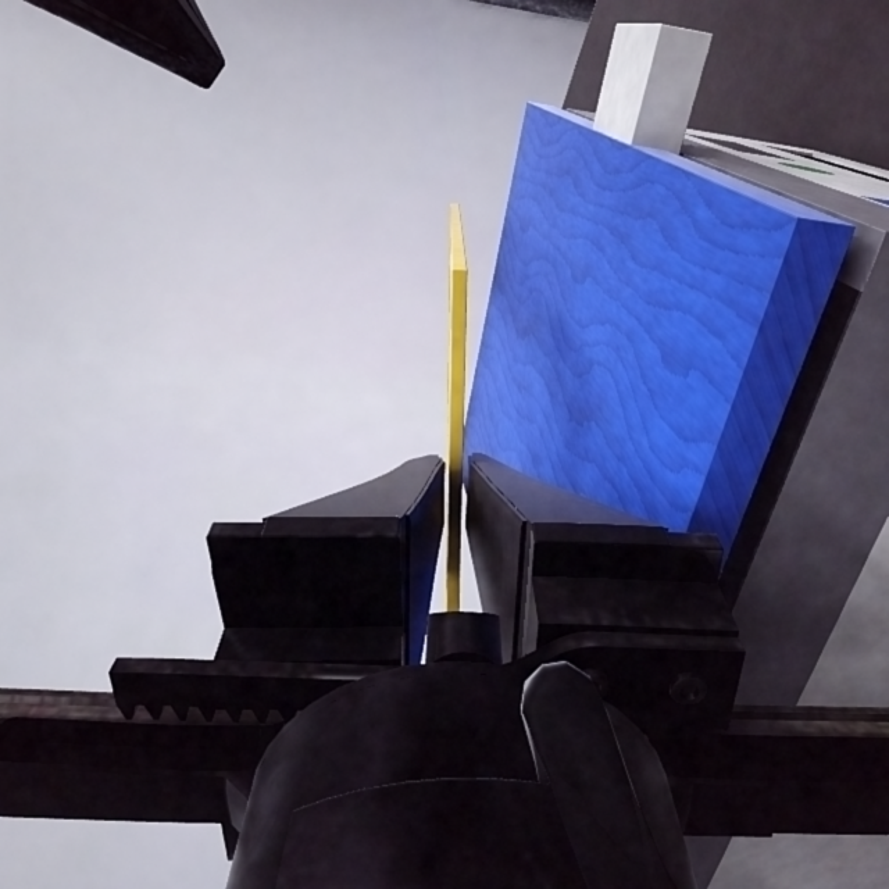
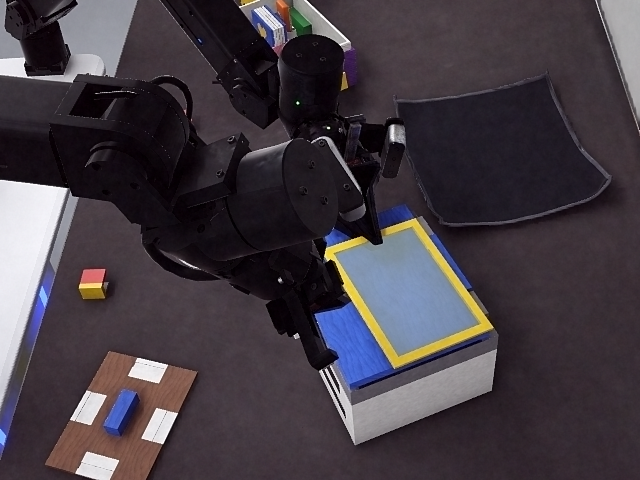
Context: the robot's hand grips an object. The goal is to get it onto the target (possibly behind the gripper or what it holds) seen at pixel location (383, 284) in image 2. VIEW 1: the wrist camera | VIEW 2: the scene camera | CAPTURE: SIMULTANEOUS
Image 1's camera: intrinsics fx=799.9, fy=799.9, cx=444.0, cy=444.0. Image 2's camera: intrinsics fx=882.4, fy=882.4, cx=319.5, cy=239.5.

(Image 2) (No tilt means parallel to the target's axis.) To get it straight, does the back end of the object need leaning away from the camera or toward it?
Away from the camera

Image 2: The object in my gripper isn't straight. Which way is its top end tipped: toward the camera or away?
Toward the camera.

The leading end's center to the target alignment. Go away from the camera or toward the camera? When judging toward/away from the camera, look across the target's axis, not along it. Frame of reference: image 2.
Away

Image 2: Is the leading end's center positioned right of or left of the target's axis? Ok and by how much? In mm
Right, 20.2 mm

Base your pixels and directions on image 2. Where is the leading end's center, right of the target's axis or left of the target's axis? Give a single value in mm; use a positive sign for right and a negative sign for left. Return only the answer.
20.2

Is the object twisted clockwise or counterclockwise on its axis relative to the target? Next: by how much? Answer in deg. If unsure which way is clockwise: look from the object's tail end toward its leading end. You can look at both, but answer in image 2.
Counterclockwise, 5 deg

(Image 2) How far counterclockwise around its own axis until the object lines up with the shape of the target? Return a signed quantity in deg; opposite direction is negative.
-5

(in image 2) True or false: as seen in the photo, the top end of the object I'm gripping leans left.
False

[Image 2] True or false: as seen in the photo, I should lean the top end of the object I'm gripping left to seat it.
True
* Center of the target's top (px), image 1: (539, 415)
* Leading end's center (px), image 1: (458, 400)
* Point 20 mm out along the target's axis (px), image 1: (469, 408)
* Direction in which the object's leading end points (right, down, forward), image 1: [1.00, 0.01, 0.00]
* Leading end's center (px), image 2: (405, 289)
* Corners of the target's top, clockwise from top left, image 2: (279, 246), (412, 200), (499, 326), (349, 384)
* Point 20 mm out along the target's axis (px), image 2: (383, 271)
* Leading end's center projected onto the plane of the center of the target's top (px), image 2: (405, 301)
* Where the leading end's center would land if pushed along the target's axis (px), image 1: (513, 406)

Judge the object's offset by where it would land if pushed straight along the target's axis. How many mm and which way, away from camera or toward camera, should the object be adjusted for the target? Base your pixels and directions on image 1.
29.0 mm toward the camera.

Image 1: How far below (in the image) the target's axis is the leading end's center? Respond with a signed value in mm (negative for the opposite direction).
-2.0

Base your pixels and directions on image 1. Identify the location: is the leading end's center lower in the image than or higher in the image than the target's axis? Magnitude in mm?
Higher, 2.0 mm
